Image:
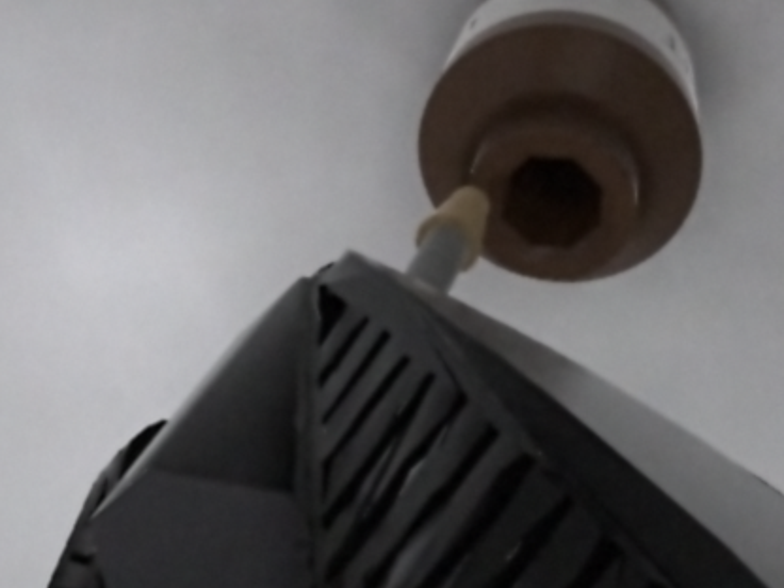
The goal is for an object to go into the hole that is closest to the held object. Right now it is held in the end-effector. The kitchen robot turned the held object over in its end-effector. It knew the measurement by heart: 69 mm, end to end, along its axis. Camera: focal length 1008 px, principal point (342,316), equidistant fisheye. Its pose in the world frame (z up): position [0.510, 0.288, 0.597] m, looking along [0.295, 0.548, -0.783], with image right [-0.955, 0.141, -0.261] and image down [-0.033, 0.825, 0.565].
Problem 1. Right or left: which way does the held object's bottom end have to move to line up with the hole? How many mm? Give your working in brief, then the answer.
Leading end at (473,198), hole at (550,208)
Gap along the axis ≈ 5.8 mm
Pushed straight in, it lands at (480,177)
Its miss has a component of 75.2 px left
Scale that way ≈ 7.9 px/mm
Offset = 75.2 / 7.9 = 9.5 mm
Answer: right, 9.5 mm

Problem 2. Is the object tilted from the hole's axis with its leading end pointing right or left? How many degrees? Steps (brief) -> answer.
Leading end at (473,198)
50 mm back along its center line: (337,439)
If it were straight, that would be at (376,487)
The difference has a component of 48.3 px left
At about 12.31 px/mm, that's 48.3 / 12.31 = 3.9 mm
Its rear end leans asin(3.9 / 50) = 4° that way, so its leading end points right
Answer: right, 4°

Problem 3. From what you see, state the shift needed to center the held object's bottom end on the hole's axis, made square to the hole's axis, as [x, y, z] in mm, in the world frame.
[-8.7, 4.3, 0.0]

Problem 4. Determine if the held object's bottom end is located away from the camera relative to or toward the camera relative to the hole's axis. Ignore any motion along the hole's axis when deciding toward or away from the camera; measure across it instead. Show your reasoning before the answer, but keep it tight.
Leading end at (473,198), hole at (550,208)
Gap along the axis ≈ 5.8 mm
Pushed straight in, it lands at (480,177)
Its miss has a component of 12.5 px toward the camera
Scale that way ≈ 6.94 px/mm
Offset = 12.5 / 6.94 = 1.8 mm
Answer: toward

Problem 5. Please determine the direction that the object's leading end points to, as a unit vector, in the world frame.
[-0.06, 0.09, -0.99]

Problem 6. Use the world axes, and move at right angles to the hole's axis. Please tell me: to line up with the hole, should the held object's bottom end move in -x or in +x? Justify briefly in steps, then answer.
Move right ≈ 9.5 mm, along [-0.96, 0.27, 0.00]
Move away from the camera ≈ 1.8 mm, along [0.27, 0.96, 0.00]
x: 9.5 × -0.96 + 1.8 × 0.27 = -8.6 mm
Answer: -x

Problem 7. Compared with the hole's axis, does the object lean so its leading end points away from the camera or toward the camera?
away

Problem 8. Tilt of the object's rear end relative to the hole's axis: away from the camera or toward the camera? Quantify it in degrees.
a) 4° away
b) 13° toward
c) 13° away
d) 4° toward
d
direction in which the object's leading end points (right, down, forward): [0.33, -0.48, 0.81]
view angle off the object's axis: 26°
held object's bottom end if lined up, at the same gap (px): (545,231)
